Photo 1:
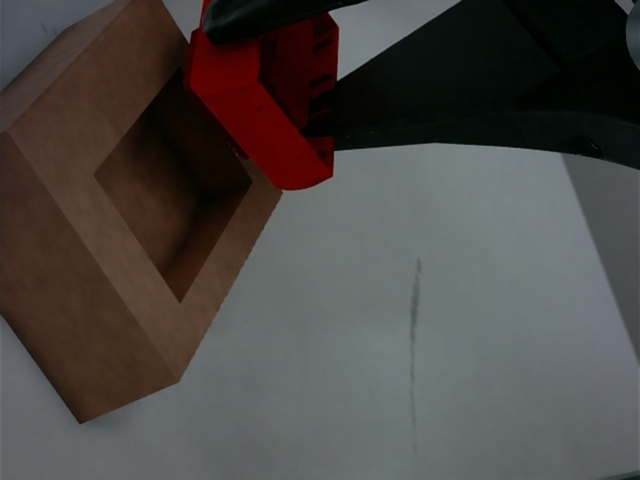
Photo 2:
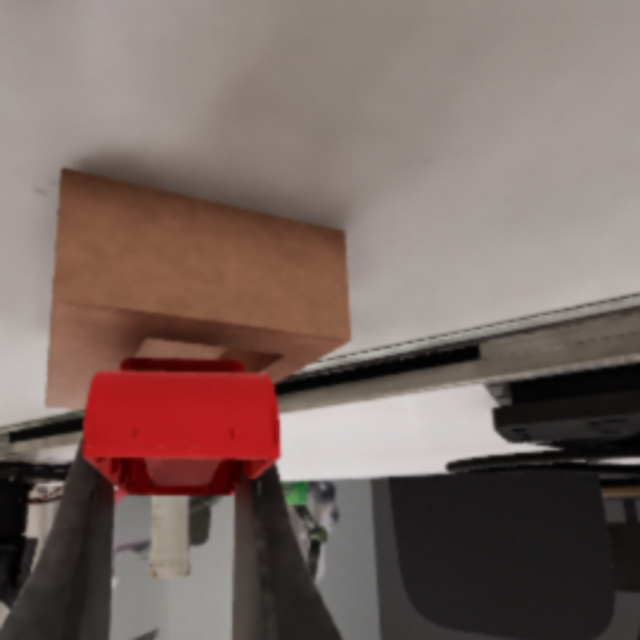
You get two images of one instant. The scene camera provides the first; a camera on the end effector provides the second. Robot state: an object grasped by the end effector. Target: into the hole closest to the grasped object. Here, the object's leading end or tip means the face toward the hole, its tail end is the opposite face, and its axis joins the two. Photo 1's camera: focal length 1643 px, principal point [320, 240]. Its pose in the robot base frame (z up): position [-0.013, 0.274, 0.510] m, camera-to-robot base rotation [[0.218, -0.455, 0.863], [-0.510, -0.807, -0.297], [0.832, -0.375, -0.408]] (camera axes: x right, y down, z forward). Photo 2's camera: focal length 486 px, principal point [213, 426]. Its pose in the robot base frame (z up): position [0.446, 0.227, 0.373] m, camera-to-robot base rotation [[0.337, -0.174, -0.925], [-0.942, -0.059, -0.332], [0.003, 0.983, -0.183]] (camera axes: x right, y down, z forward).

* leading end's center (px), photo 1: [218, 95]
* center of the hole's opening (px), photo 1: [179, 178]
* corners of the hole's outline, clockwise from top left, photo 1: [179, 66], [252, 181], [180, 304], [92, 174]
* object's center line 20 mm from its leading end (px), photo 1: [286, 58]
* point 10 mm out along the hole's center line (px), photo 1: [214, 161]
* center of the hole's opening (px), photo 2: [182, 382]
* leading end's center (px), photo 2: [182, 379]
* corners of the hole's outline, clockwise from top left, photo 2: [146, 338], [285, 355], [203, 408], [107, 401]
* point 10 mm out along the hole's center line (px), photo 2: [181, 415]
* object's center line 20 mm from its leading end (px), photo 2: [181, 464]
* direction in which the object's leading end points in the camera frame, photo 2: [-0.01, -0.97, 0.23]
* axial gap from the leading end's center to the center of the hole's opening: 7 mm
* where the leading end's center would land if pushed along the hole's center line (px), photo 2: [182, 350]
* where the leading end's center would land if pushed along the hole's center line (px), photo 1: [195, 107]
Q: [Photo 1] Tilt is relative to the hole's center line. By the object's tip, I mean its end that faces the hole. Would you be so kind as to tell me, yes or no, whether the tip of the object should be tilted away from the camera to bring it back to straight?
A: Yes
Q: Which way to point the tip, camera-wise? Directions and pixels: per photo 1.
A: Away from the camera.
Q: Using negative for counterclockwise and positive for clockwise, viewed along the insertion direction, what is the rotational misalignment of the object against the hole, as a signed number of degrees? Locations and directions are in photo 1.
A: -16°
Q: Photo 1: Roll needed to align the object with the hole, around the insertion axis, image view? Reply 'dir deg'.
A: cw 16
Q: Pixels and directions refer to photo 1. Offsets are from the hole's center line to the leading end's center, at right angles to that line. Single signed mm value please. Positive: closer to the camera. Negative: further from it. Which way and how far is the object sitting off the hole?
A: -24
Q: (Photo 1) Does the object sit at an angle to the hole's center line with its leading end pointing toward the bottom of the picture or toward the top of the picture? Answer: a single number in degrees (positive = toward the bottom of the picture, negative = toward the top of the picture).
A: 1
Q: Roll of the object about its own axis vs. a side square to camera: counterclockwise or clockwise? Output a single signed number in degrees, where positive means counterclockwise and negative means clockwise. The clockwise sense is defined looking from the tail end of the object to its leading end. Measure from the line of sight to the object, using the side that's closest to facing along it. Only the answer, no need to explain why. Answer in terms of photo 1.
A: 27
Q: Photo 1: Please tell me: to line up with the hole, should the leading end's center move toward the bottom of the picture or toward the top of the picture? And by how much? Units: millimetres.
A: down, 13 mm
